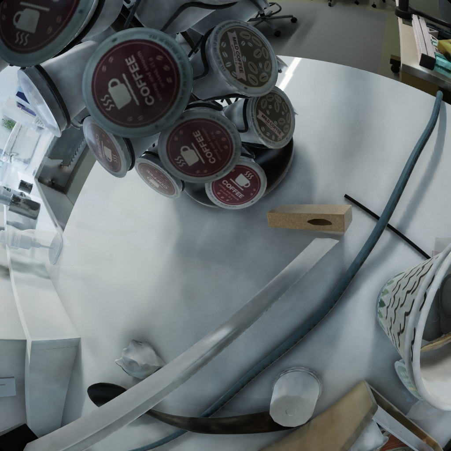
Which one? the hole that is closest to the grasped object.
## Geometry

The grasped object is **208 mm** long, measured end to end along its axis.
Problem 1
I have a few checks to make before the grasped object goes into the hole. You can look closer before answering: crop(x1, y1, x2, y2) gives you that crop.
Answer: crop(280, 190, 380, 290)
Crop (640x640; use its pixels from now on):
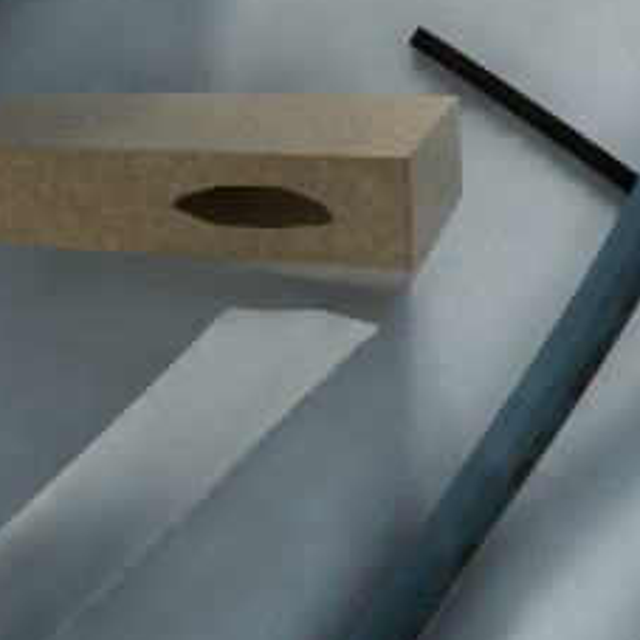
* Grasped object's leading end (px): (302, 314)
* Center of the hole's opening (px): (251, 206)
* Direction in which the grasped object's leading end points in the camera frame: [0.64, -0.27, 0.72]
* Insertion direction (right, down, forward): [0.68, -0.31, 0.67]
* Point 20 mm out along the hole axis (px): (175, 273)
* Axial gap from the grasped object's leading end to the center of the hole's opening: 2.3 mm
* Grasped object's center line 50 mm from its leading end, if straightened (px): (78, 562)
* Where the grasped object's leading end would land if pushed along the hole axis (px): (309, 305)
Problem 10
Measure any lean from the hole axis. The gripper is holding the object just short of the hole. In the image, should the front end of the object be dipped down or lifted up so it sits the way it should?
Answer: up
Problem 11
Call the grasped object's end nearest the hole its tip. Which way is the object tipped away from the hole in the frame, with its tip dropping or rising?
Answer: dropping
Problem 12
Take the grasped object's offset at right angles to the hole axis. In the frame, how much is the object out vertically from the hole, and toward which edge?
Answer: 8.4 mm, toward the bottom edge
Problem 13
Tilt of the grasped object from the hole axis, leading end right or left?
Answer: Left
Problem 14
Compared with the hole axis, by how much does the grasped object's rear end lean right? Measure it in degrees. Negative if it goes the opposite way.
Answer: 2.9
